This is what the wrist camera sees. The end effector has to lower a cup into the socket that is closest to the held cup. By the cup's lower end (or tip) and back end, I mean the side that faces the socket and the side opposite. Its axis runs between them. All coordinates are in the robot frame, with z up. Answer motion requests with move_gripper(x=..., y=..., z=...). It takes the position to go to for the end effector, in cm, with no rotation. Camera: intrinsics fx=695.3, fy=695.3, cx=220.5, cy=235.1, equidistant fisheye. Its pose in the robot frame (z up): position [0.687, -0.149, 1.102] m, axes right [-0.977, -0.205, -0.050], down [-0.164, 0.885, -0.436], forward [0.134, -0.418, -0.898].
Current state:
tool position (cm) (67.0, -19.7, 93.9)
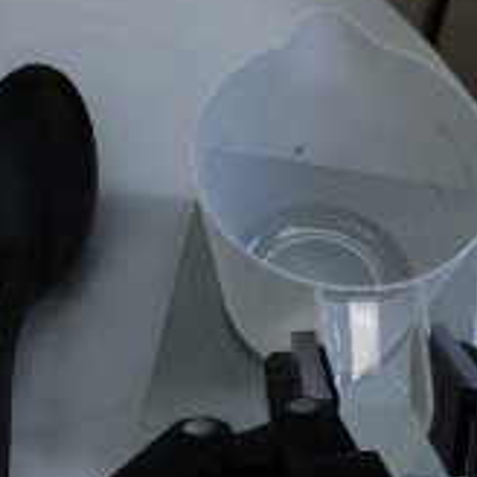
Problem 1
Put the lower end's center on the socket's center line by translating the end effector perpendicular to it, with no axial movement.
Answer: move_gripper(x=66.9, y=-20.1, z=93.9)

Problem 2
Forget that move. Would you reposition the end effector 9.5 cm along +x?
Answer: move_gripper(x=76.5, y=-19.7, z=93.9)
